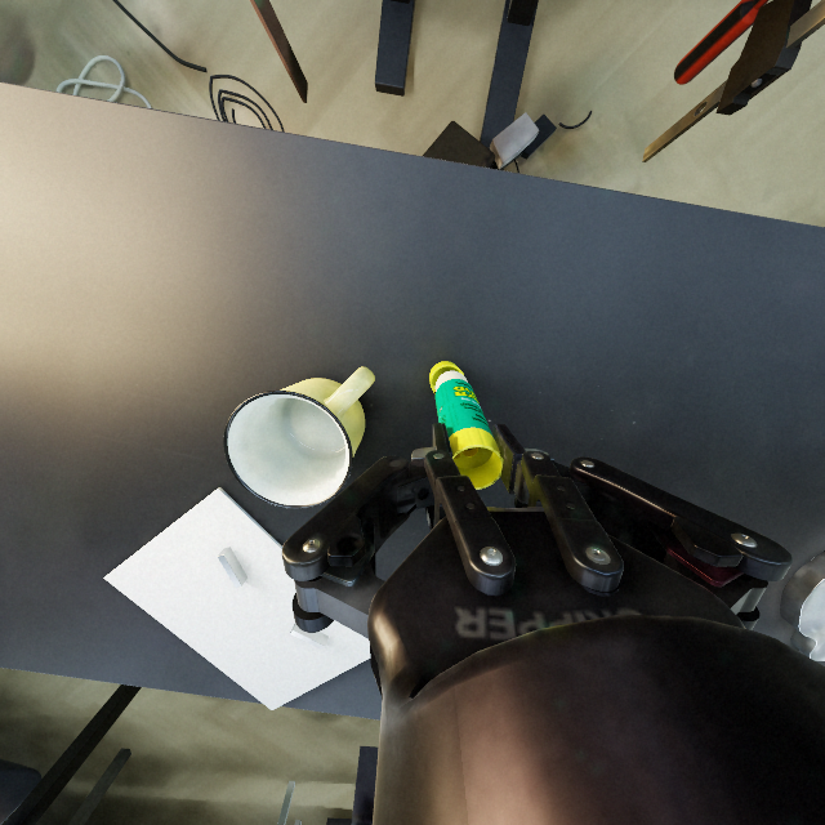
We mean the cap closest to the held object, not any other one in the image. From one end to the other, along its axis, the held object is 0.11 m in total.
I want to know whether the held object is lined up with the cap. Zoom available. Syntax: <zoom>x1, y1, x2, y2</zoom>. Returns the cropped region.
<zoom>380, 310, 510, 440</zoom>
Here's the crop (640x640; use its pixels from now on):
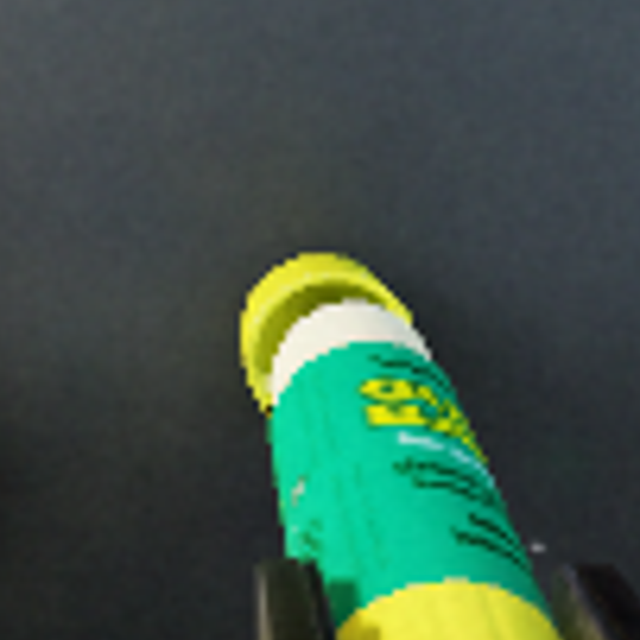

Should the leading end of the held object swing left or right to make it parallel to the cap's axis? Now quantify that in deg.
right, 1°

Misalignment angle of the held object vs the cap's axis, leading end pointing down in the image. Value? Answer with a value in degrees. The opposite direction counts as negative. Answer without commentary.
-12
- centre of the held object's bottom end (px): (347, 368)
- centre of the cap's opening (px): (331, 357)
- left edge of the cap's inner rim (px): (253, 357)
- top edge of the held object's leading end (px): (352, 300)
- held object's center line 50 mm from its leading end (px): (387, 508)
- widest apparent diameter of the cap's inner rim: 156 px
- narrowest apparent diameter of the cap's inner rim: 149 px
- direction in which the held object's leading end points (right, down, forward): [0.00, -0.48, 0.88]

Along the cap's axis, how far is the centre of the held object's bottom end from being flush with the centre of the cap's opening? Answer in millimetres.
Hard to tell from nearly end-on: roughly 0 to 24 mm. A look from the side would settle it.
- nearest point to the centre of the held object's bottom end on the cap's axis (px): (336, 368)
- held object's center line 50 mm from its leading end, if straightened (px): (383, 437)
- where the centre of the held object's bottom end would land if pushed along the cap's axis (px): (341, 357)
